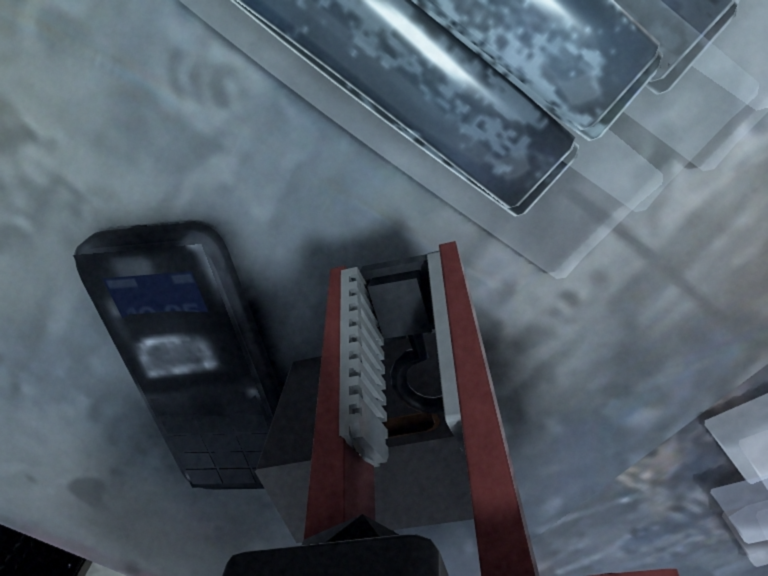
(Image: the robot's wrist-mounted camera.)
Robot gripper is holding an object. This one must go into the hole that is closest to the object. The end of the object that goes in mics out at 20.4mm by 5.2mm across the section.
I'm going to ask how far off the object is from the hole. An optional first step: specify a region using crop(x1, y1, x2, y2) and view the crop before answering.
crop(280, 170, 600, 490)
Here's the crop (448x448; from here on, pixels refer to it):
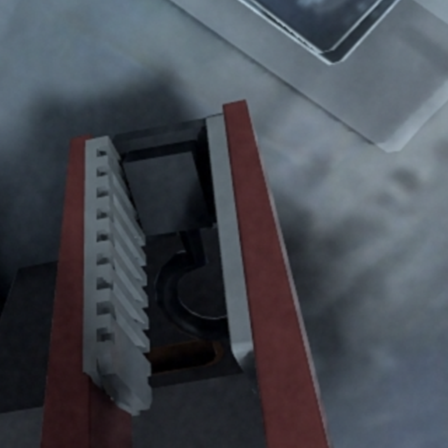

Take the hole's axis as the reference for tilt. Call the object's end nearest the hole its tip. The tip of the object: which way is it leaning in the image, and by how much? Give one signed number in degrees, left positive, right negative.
1.9°

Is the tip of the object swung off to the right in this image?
No.

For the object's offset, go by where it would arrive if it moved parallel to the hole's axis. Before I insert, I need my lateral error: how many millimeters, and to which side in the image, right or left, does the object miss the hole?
11.9 mm, right

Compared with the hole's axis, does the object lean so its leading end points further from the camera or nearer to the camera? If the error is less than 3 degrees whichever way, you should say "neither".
nearer

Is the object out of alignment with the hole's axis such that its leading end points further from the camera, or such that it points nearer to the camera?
nearer

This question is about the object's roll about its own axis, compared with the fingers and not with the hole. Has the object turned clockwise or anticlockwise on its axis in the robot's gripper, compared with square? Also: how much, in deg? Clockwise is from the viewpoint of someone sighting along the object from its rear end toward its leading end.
clockwise, 6.4 degrees

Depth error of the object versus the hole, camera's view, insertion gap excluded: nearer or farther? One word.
nearer

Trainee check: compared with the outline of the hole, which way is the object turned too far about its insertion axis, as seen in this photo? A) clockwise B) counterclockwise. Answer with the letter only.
A

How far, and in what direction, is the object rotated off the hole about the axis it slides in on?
7.5 degrees clockwise
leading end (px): (221, 339)
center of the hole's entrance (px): (163, 359)
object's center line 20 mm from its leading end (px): (194, 249)
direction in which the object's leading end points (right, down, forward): [0.27, 0.89, 0.36]
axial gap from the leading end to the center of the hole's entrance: 6.8 mm
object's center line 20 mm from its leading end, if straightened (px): (193, 256)
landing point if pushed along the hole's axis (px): (229, 365)
